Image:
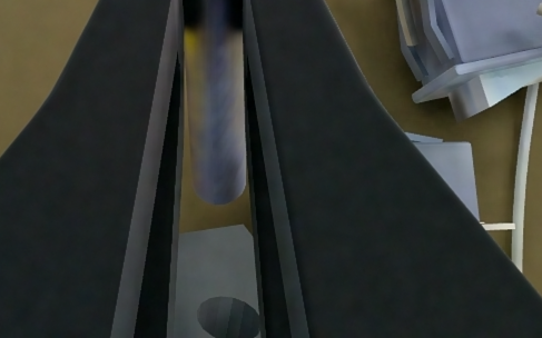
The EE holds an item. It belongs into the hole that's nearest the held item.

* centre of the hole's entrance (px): (229, 318)
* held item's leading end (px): (218, 185)
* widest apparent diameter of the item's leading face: 55 px
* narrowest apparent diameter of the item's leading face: 46 px
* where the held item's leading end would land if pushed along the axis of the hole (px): (205, 264)
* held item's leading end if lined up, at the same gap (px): (244, 235)
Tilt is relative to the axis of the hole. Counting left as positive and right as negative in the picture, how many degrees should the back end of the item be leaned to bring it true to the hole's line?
-6°
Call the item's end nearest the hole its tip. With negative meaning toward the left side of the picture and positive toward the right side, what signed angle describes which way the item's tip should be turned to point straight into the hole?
-6°
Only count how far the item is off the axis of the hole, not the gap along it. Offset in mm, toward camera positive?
-9.6 mm
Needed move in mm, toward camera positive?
9.6 mm
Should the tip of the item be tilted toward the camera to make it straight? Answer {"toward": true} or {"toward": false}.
{"toward": true}
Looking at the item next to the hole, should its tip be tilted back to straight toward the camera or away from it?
Its tip should be tilted back toward the camera.
